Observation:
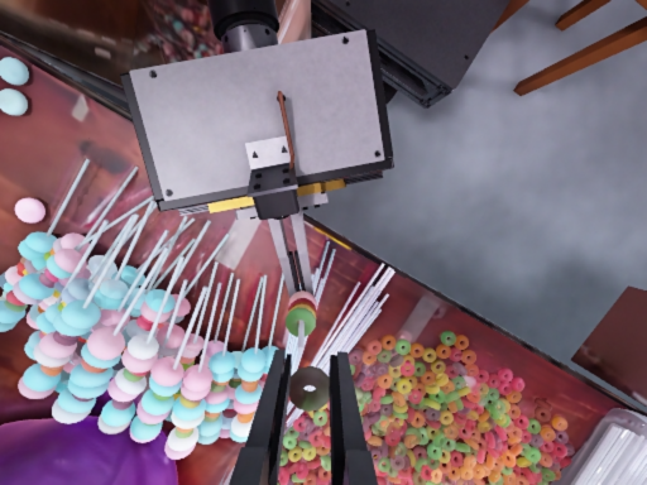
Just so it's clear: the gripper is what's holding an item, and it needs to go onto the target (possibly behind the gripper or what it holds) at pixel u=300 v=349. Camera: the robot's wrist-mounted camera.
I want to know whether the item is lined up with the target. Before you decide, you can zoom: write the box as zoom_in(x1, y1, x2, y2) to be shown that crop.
zoom_in(270, 300, 400, 430)
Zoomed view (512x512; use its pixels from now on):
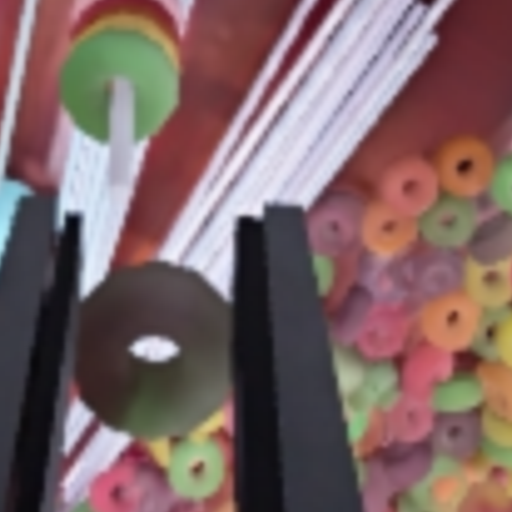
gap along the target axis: 22.6 mm
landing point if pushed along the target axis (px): (151, 216)
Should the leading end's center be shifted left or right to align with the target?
left
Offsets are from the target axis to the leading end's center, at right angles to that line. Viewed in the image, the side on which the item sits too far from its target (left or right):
Right
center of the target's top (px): (119, 195)
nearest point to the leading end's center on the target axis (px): (119, 301)
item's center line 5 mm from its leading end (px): (154, 356)
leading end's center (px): (156, 326)
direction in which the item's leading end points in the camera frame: [-0.01, -0.18, 0.98]
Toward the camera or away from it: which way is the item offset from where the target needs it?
Away
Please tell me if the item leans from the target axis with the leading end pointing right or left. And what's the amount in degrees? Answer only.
3° right
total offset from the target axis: 4.9 mm
